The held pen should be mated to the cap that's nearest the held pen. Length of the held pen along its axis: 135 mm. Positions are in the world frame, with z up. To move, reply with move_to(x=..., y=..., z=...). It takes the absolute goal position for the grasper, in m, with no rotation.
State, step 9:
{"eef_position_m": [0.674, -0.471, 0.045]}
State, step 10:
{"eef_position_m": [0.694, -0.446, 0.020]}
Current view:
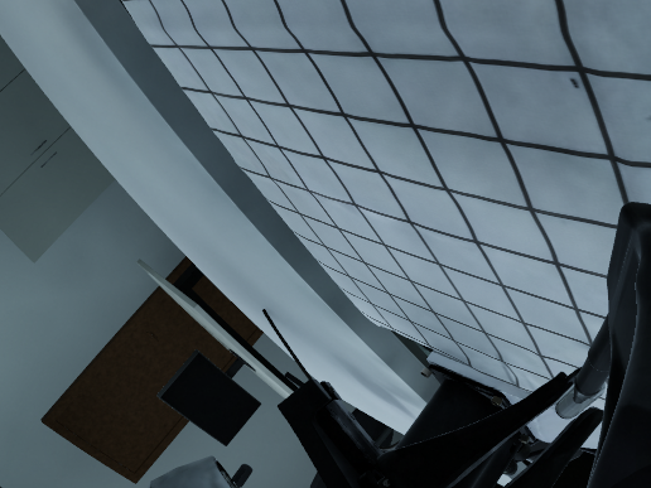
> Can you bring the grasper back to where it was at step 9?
move_to(x=0.674, y=-0.471, z=0.045)
